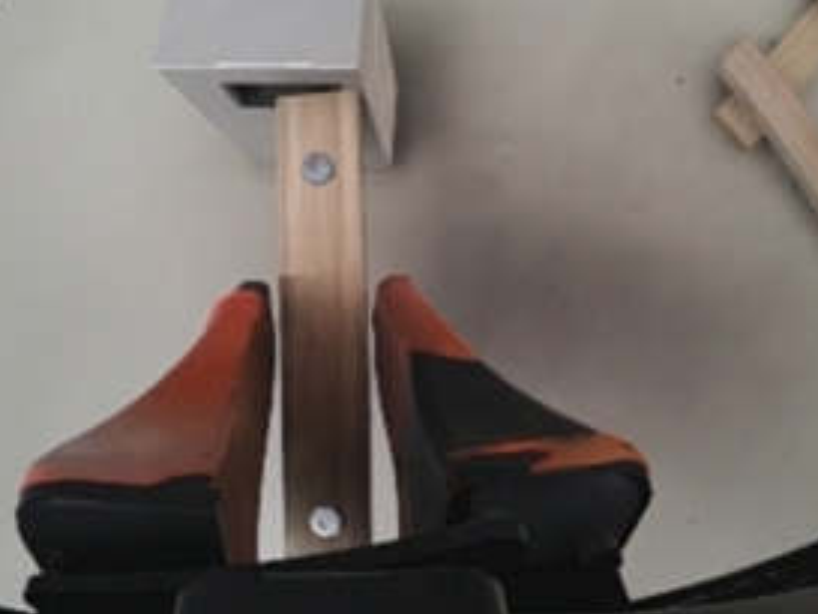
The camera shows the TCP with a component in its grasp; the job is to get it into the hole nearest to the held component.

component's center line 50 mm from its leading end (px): (325, 320)
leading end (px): (318, 98)

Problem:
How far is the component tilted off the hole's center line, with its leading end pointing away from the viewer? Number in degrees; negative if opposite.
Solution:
2.0
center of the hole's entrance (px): (286, 96)
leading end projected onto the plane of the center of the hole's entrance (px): (319, 93)

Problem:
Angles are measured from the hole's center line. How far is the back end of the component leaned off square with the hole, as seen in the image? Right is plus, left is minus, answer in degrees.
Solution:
7.9°
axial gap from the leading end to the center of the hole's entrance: 1 mm

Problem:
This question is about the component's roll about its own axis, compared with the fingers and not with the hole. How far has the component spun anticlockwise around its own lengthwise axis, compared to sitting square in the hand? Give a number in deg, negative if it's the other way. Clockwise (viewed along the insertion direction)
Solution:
9.5
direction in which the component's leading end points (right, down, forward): [-0.02, -0.98, 0.21]

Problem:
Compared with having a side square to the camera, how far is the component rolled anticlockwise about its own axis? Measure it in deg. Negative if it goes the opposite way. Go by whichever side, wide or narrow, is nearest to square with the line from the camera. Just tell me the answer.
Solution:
8.8
